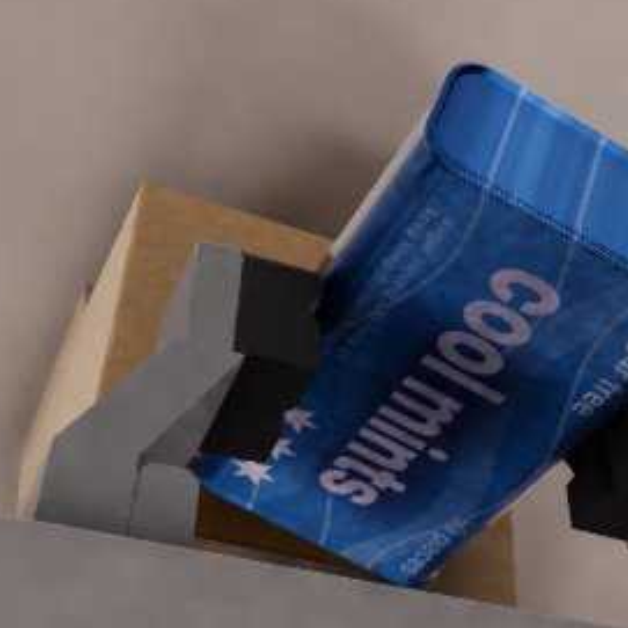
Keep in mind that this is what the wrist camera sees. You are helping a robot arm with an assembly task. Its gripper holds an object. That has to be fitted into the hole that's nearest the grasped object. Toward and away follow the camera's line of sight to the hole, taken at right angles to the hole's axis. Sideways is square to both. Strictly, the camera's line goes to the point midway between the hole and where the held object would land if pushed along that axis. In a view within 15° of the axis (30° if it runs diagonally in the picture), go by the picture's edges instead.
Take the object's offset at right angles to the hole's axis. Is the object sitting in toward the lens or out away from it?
out

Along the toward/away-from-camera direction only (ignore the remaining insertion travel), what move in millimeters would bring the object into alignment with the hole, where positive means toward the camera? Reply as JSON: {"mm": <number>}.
{"mm": 3}

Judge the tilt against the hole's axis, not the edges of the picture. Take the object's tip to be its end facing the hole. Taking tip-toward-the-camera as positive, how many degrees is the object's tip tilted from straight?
-5.8 degrees

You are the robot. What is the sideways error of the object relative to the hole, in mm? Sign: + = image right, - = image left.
+3 mm

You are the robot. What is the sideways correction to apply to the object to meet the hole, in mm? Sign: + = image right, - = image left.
-3 mm

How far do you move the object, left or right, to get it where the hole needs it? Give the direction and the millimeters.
3 mm left

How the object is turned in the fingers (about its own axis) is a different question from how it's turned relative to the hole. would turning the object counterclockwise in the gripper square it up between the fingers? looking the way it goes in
yes

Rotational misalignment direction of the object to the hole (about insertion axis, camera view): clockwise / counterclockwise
clockwise

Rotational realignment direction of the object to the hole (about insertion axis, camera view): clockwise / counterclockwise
counterclockwise

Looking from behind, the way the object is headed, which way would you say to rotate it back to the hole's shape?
Counterclockwise.
